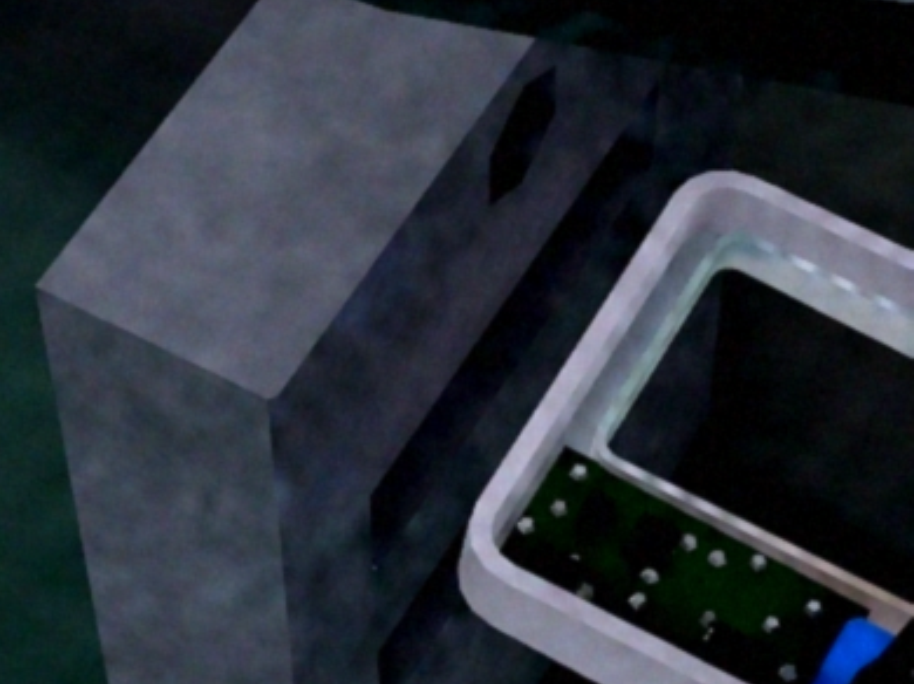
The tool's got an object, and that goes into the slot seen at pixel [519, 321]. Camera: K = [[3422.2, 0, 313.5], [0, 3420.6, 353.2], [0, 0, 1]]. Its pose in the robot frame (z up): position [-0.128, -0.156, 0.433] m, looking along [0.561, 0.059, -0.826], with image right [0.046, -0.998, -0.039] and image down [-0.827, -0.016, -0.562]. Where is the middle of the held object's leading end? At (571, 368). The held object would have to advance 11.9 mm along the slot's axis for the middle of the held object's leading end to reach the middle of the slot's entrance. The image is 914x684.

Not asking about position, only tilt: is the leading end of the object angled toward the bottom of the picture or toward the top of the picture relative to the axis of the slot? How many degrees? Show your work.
Leading end at (571, 368)
30 mm back along its center line: (809, 493)
If it were straight, that would be at (810, 480)
The difference has a component of 12.3 px toward the bottom of the picture
At about 9.05 px/mm, that's 12.3 / 9.05 = 1.4 mm
Its rear end leans asin(1.4 / 30) = 3° that way, so its leading end points toward the top of the picture
Final answer: 3 degrees up
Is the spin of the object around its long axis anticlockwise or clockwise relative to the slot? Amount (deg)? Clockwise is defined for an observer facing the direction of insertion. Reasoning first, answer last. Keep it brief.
Across its leading end, its midline runs from (452, 555) to (682, 195)
Matched to the slot, that would run from (451, 558) to (683, 191)
So it's rolled about 2° clockwise
Final answer: 2 degrees clockwise
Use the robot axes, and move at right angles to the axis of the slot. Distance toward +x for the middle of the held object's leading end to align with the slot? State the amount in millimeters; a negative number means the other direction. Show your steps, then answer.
Move toward the bottom of the picture ≈ -2.4 mm, along [-0.75, 0.41, -0.52]
Move away from the viewer ≈ 14.2 mm, along [0.46, -0.25, -0.86]
x: -2.4 × -0.75 + 14.2 × 0.46 = 8.3 mm
Final answer: 8.3
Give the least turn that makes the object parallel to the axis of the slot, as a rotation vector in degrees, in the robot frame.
[-6, 3, -1]
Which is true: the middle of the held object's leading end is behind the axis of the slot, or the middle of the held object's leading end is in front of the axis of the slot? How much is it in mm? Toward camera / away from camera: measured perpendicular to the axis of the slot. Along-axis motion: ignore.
14.2 mm in front
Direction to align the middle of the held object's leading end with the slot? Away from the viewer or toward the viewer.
away
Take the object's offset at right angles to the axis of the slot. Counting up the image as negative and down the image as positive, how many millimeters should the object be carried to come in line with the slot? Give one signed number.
-2.4 mm
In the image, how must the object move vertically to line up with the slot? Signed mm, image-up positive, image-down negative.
+2.4 mm
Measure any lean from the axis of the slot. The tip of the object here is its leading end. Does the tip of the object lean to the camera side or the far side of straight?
It leans to the camera side, by 7°.
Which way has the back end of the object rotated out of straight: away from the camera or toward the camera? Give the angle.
Away from the camera, 7°
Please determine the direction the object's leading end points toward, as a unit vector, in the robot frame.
[0.45, 0.88, 0.13]
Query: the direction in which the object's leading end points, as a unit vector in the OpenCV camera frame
[-0.87, -0.46, 0.20]
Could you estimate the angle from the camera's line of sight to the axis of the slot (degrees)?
74
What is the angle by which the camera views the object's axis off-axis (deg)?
82
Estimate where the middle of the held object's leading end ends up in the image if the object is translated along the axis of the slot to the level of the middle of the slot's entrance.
(479, 326)
